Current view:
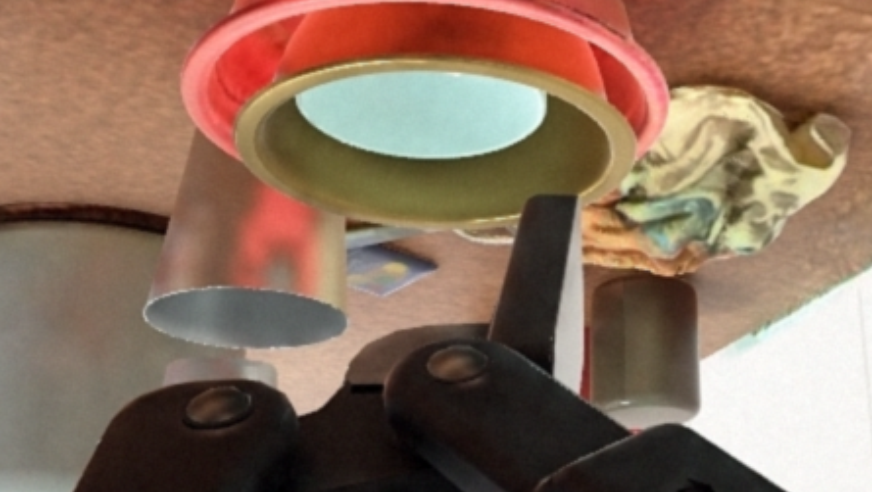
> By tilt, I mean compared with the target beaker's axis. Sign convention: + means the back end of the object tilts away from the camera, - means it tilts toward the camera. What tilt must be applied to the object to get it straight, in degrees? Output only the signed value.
-9

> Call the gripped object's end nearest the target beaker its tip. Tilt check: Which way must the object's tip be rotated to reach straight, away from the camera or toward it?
The tip must be rotated 9° away from the camera.

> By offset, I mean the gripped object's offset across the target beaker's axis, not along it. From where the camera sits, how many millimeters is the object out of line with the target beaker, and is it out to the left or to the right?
10.2 mm, to the left
